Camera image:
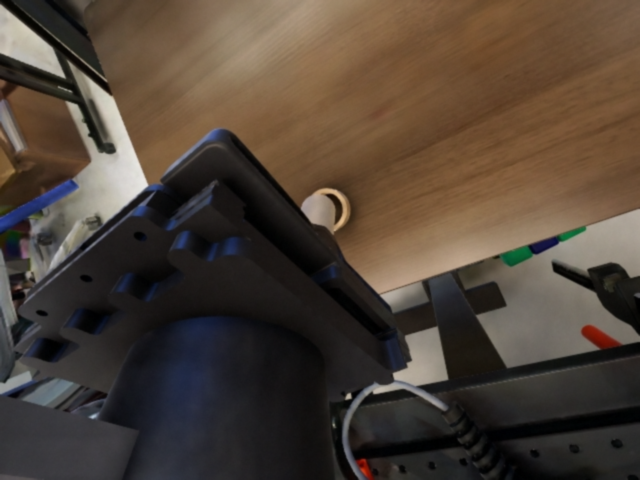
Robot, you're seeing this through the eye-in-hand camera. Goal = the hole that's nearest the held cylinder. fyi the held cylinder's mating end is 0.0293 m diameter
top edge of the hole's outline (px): (326, 192)
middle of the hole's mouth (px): (325, 210)

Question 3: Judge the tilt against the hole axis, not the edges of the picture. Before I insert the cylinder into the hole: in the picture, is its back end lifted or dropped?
Dropped

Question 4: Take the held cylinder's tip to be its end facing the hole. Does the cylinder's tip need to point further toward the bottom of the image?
Yes

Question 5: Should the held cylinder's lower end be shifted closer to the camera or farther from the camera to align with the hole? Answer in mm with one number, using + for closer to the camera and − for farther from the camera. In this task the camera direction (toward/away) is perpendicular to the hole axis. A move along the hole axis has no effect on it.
-0.1
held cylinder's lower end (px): (318, 210)

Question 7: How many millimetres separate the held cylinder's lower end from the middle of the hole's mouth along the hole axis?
Unclear from this far: about 0 to 26 mm. A closer look would help.
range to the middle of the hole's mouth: 26.8 cm
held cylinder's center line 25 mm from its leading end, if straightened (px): (308, 210)
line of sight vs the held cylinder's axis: 22°
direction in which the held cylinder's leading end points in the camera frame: [0.07, -0.47, 0.88]
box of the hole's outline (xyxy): [309, 192, 342, 227]
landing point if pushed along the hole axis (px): (325, 210)
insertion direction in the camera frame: [0.32, -0.09, 0.94]
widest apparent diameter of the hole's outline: 35 px
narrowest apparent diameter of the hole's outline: 33 px

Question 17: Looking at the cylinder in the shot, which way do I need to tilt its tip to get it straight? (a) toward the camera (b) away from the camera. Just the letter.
a

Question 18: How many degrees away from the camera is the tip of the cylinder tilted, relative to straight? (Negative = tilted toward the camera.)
15°
